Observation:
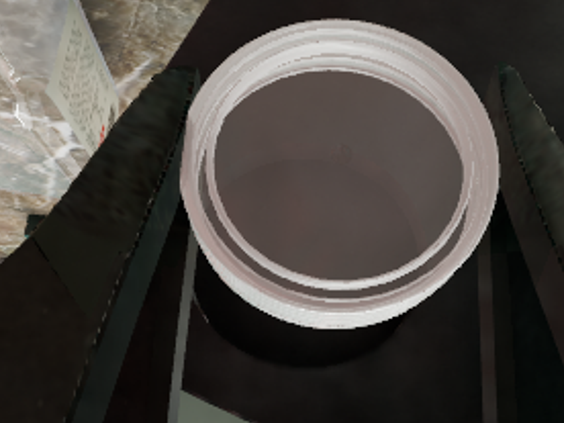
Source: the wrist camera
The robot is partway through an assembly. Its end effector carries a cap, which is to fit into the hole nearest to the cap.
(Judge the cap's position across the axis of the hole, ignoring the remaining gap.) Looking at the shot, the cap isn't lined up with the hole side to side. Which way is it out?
Right
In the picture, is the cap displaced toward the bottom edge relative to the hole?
No
